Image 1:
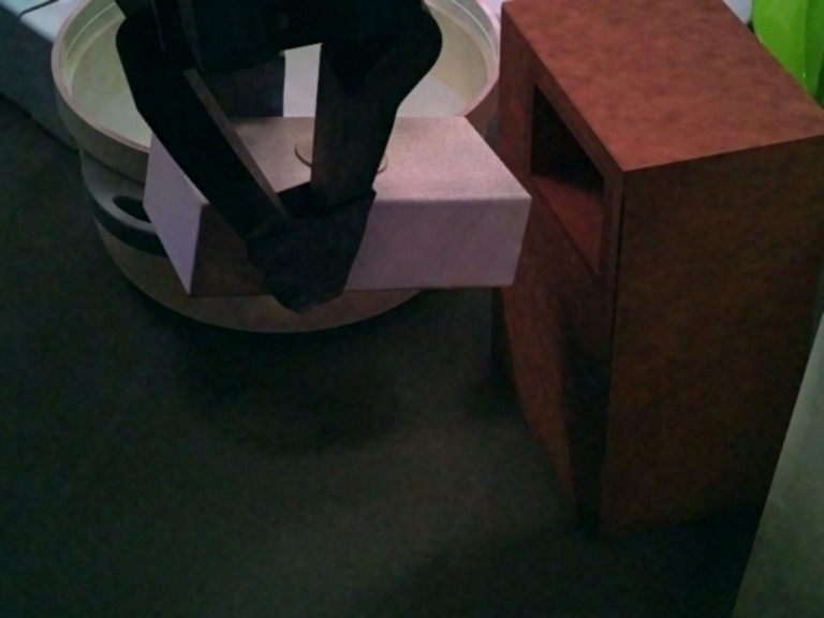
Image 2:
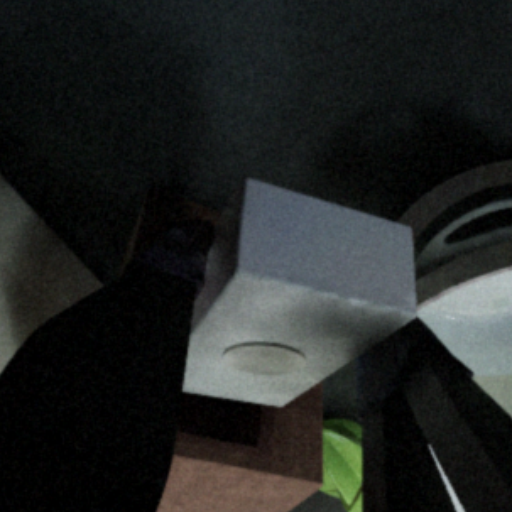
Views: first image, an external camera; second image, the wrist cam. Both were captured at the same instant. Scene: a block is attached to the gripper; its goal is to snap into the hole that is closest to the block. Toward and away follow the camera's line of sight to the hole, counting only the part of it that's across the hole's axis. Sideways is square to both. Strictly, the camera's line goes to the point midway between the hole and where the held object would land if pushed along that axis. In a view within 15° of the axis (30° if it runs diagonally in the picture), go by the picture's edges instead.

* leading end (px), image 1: (489, 199)
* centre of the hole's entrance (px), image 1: (565, 176)
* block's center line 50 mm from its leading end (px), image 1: (271, 203)
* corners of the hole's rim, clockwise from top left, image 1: (534, 80), (604, 178), (598, 275), (529, 173)
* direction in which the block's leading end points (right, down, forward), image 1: [0.92, -0.04, 0.39]
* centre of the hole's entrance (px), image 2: (199, 397)
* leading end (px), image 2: (223, 362)
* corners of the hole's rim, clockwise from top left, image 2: (140, 347), (262, 378), (258, 448), (124, 420)
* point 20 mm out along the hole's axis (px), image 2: (222, 366)
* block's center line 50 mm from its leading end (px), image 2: (289, 292)
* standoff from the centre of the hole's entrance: 17 mm
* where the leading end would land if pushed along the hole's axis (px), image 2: (204, 388)
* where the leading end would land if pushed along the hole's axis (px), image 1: (562, 186)
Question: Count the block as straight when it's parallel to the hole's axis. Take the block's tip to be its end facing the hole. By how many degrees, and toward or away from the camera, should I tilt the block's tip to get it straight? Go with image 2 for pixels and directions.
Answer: 12 degrees, toward the camera.
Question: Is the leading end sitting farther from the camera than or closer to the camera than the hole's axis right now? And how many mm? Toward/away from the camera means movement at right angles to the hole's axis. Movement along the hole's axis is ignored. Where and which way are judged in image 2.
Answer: farther, 4 mm
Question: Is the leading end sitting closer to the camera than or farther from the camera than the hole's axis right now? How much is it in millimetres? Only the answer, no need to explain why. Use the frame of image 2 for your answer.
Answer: farther, 4 mm
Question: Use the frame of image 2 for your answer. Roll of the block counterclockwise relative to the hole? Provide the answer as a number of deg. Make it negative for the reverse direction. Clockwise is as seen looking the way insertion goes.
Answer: 4
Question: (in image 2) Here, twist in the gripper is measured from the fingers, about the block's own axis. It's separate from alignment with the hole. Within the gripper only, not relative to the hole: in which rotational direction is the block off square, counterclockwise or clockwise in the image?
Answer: Counterclockwise
